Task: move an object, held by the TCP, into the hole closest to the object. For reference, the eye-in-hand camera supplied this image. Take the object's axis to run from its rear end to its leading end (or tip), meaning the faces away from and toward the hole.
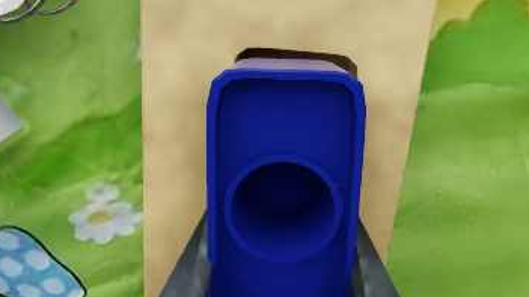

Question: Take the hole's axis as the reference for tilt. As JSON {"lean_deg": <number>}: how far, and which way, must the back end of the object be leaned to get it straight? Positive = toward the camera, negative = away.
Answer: {"lean_deg": -3.9}
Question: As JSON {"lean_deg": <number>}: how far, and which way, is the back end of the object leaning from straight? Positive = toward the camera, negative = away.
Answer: {"lean_deg": 3.9}
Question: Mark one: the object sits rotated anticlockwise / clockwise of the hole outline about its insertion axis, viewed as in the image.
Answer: anticlockwise
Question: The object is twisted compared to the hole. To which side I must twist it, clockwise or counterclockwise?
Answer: Clockwise
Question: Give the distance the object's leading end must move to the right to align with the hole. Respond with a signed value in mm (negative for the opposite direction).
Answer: +0.9
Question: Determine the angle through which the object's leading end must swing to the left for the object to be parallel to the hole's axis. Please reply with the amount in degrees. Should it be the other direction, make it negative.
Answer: 0.0
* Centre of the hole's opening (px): (286, 163)
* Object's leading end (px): (282, 165)
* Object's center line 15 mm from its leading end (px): (282, 192)
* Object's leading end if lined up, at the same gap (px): (286, 166)
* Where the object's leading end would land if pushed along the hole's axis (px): (281, 162)
